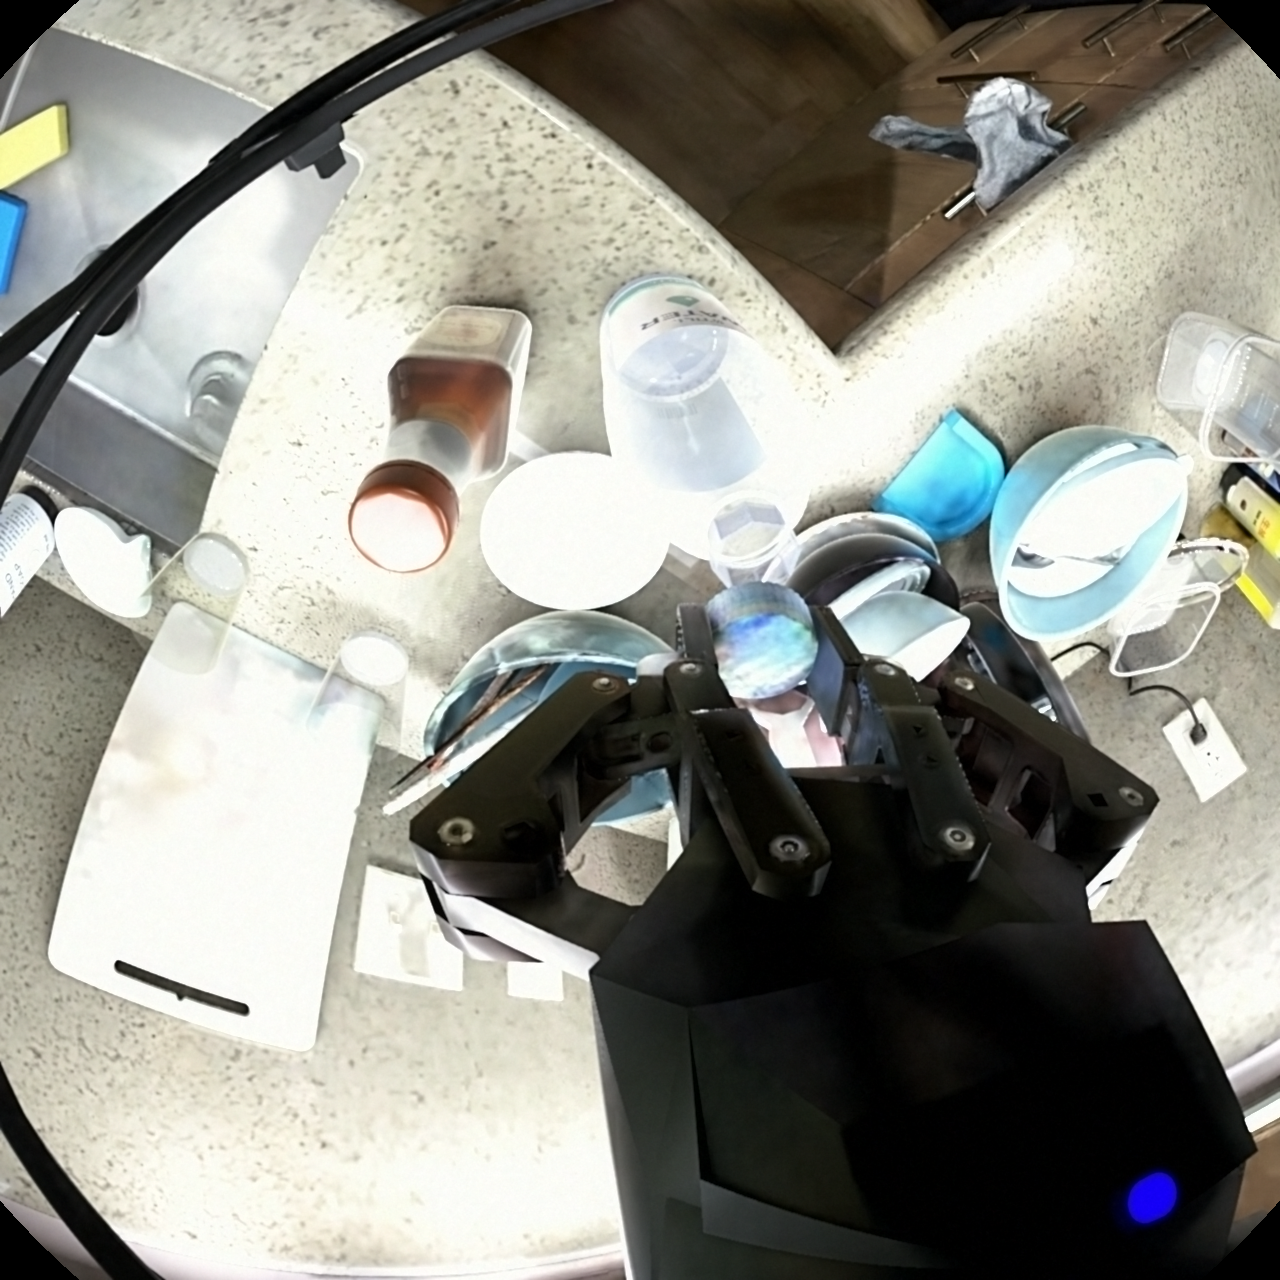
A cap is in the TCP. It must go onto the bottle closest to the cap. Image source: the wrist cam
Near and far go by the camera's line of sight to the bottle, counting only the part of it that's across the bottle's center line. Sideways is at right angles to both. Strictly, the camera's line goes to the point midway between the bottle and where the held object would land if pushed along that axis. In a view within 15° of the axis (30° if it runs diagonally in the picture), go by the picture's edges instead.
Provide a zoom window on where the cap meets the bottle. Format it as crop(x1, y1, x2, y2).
crop(640, 460, 890, 710)
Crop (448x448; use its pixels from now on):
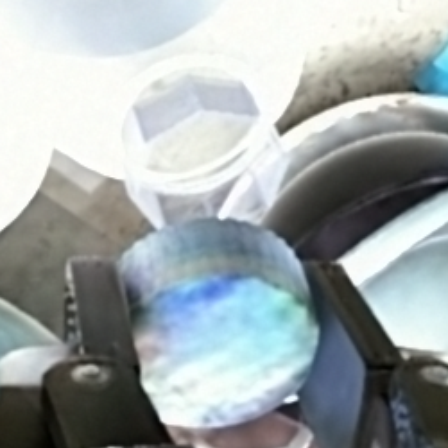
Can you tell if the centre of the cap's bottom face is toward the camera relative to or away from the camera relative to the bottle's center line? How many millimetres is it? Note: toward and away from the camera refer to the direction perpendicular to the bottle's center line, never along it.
away, 10 mm
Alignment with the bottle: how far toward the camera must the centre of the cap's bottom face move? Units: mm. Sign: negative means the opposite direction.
10
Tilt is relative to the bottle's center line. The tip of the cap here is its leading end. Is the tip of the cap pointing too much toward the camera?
No
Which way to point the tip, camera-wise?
Toward the camera.
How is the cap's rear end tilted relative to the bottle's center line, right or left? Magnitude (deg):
left, 4 degrees
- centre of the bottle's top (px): (210, 176)
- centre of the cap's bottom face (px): (204, 297)
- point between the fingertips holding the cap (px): (201, 314)
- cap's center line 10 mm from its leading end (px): (212, 339)
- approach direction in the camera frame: [-0.08, -0.71, 0.70]
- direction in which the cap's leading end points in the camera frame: [0.01, -0.66, 0.75]
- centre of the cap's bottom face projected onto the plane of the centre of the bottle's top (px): (183, 230)
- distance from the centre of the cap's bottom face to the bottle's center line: 12 mm
